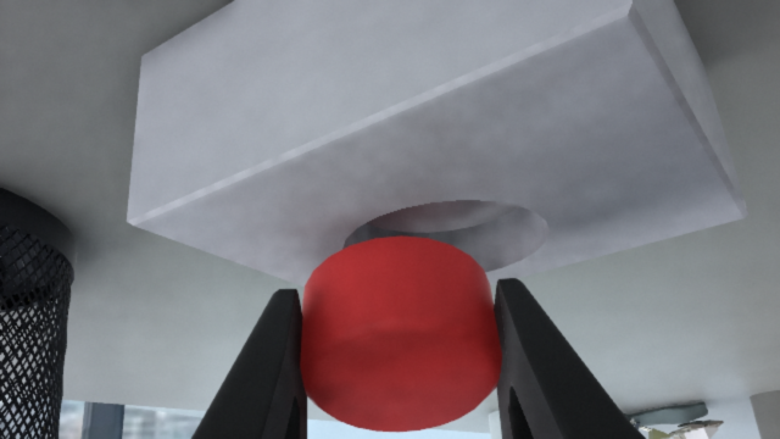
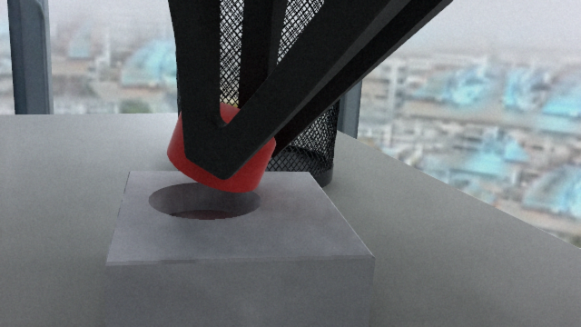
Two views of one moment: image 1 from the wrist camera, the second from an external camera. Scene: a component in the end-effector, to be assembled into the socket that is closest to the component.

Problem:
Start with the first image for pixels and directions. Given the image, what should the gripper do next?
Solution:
Swing the component's rear end 21 degrees to the far side, pivoting on its leading end. Move the component 9 mm right and 2 mm to the near side. Then push it straight in.
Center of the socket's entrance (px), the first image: (445, 245)
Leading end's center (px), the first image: (396, 300)
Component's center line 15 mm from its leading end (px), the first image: (402, 381)
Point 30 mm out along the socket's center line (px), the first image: (465, 434)
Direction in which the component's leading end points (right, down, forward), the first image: [-0.04, -0.71, 0.71]
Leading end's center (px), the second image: (214, 165)
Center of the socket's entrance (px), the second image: (205, 199)
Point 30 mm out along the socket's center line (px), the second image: (208, 100)
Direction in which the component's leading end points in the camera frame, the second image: [-0.39, 0.85, 0.36]
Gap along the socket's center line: 8 mm
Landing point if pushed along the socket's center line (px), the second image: (213, 190)
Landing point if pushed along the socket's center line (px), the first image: (393, 253)
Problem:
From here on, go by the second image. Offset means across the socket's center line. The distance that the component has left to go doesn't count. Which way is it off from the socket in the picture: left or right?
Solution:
Right
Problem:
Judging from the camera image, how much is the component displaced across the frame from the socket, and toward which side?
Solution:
2 mm toward the right
